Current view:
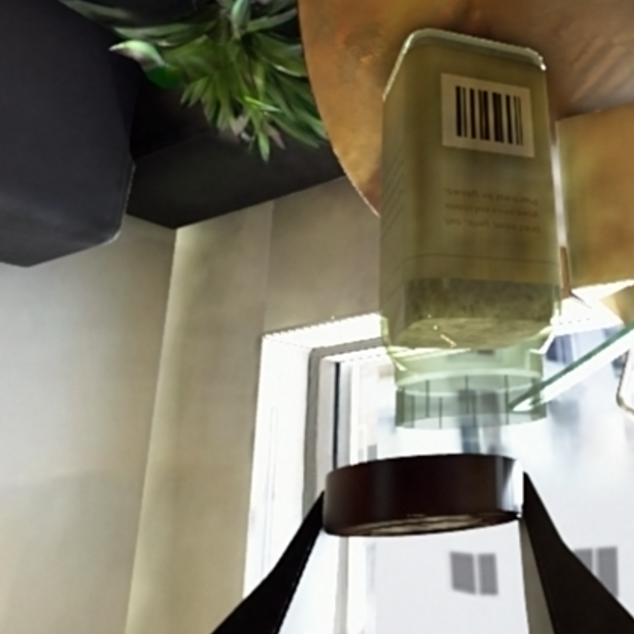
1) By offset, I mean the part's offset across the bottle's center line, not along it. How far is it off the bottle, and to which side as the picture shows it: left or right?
11 mm to the left

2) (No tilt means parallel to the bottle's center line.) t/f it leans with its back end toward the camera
true

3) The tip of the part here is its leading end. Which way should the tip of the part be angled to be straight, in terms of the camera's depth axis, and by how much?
Toward the camera, 7°

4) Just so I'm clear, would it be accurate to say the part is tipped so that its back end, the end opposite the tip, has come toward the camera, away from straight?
Yes

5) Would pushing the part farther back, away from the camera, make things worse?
No

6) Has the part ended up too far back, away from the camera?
No
